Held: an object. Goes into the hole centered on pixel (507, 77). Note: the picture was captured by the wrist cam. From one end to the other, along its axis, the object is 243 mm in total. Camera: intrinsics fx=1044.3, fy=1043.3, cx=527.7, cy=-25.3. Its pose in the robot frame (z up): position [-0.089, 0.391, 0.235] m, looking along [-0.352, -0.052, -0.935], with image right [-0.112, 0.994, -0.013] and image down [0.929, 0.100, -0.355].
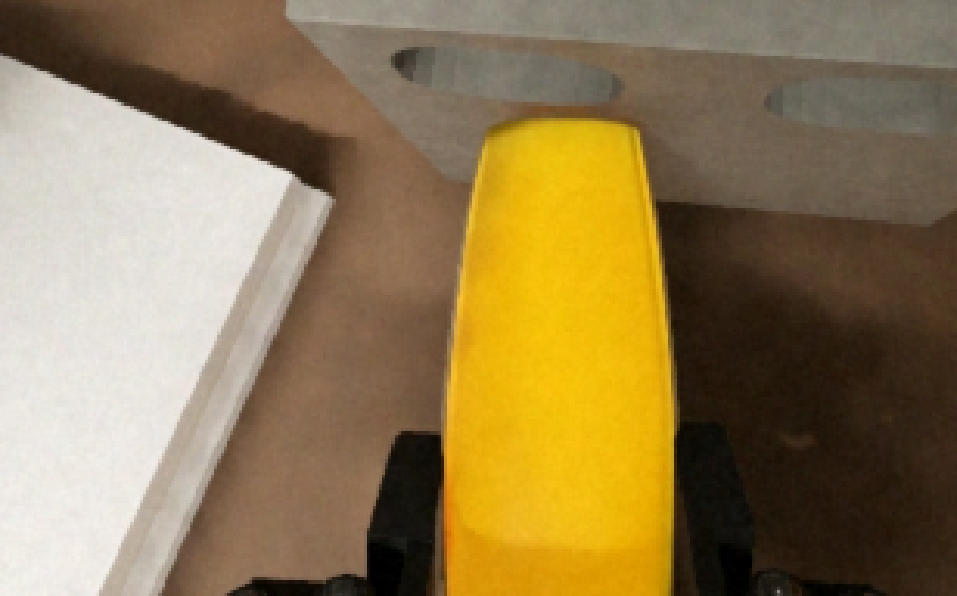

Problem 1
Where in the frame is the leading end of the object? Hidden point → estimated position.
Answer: [562, 122]
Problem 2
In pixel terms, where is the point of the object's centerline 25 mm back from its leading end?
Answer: [561, 286]
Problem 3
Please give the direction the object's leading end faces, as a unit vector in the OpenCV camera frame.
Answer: [0.02, -0.89, 0.46]
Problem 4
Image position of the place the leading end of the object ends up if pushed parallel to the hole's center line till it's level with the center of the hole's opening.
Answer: [562, 116]
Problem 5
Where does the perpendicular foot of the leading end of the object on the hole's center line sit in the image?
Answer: [506, 84]
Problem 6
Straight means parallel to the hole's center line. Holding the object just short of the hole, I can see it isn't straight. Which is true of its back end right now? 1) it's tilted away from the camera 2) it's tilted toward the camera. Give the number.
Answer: 2
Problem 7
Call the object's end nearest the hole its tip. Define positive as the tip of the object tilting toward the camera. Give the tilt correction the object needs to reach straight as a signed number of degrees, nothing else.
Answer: 7
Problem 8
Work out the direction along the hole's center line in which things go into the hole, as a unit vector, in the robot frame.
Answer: [-1.00, 0.00, 0.00]
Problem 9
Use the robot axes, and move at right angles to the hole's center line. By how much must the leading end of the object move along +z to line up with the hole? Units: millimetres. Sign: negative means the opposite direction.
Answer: 20
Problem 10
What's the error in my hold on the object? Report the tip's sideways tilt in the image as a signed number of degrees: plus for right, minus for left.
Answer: -5°
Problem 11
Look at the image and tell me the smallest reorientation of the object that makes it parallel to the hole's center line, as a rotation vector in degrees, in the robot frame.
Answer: [0, 7, -5]
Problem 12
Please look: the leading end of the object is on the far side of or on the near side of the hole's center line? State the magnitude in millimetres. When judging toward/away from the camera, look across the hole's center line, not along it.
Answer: 19 mm to the far side
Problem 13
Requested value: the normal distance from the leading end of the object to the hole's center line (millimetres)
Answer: 21
